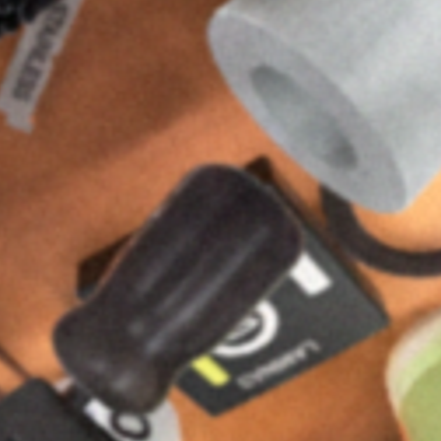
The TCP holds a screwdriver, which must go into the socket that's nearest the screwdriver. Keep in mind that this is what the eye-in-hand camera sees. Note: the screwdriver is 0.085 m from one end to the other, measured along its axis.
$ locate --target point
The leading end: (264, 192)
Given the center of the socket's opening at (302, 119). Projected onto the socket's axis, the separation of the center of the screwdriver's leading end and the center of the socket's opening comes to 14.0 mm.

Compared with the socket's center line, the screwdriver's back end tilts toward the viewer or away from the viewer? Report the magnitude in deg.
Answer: Away, 2.6 deg
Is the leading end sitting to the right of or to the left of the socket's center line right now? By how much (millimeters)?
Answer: Right, 5 mm
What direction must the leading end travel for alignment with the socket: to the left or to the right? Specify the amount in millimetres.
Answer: Left, 5 mm
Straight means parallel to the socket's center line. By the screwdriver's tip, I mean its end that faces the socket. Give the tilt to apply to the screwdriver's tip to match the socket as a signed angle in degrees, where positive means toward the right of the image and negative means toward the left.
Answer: +4.3°
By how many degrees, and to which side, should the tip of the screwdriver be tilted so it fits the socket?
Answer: 4.3° to the right
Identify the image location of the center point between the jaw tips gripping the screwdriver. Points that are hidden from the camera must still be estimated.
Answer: (28, 407)
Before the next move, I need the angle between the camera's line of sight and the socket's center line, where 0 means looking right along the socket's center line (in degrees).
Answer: 72.1 deg
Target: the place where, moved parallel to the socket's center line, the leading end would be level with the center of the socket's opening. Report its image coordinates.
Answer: (317, 140)
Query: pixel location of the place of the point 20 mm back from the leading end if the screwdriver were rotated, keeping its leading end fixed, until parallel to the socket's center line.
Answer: (184, 269)
